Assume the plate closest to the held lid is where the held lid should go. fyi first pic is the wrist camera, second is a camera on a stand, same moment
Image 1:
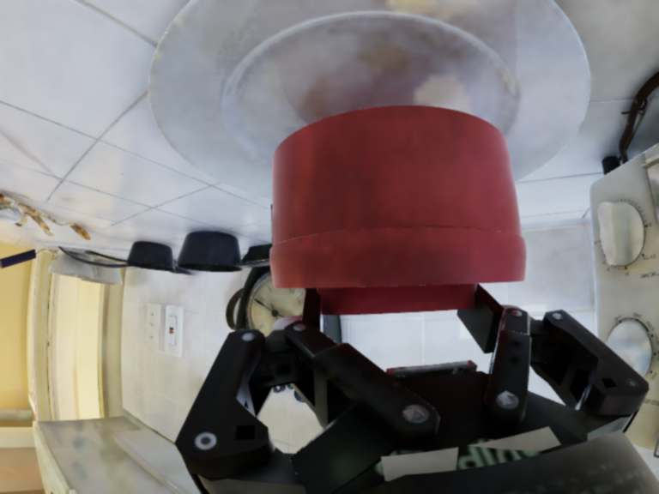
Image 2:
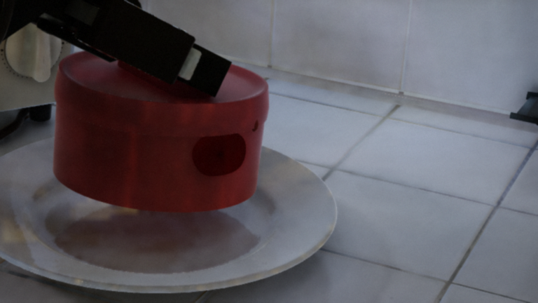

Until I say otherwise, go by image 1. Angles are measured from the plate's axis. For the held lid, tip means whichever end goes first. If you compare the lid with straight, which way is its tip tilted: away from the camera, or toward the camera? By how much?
Toward the camera, 6 degrees
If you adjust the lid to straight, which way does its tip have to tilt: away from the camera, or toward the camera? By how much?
Away from the camera, 6 degrees
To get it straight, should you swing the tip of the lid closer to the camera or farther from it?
farther
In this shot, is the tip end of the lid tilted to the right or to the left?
It's tilted to the left.
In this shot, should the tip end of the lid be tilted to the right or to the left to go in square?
It should be tilted to the right.
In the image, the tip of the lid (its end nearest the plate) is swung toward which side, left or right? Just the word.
left
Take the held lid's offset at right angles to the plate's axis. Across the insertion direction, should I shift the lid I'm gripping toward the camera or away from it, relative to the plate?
I should shift it toward the camera.
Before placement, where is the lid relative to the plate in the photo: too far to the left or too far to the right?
It's too far to the right.
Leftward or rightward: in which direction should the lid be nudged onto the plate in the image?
Leftward
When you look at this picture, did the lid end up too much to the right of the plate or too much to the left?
right
